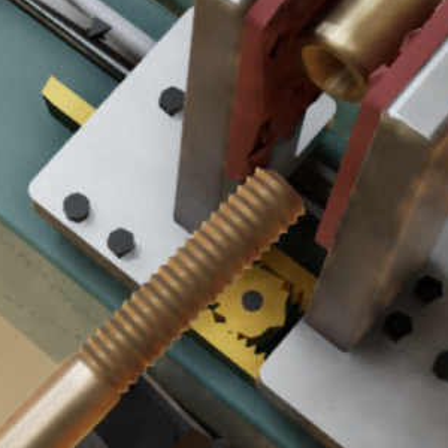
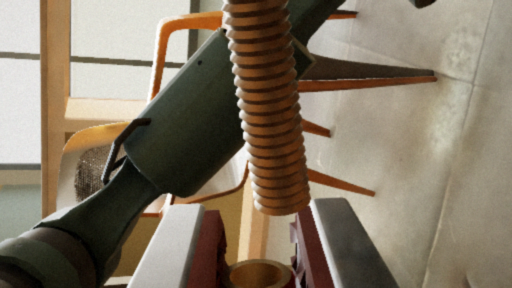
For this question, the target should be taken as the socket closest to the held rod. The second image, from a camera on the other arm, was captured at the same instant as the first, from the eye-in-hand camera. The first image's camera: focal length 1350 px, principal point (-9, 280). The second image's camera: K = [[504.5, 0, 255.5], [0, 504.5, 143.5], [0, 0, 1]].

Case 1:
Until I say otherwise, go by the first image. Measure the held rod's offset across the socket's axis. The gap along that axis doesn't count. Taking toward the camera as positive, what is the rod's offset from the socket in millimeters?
-3 mm
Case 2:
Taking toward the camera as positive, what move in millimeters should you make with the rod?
3 mm
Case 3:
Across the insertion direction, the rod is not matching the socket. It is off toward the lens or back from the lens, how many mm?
Back from the lens, 3 mm.
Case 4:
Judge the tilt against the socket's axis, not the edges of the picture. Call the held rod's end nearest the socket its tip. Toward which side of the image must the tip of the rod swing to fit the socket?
Left
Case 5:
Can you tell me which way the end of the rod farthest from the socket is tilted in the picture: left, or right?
Left
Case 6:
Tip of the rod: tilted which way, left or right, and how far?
4° to the right
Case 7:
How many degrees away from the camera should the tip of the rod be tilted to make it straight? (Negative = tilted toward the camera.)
13°
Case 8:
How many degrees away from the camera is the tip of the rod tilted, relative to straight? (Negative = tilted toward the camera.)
-13°
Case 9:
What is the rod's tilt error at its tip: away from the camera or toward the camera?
The tip is off by 13° toward the camera.
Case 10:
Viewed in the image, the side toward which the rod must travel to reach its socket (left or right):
Left
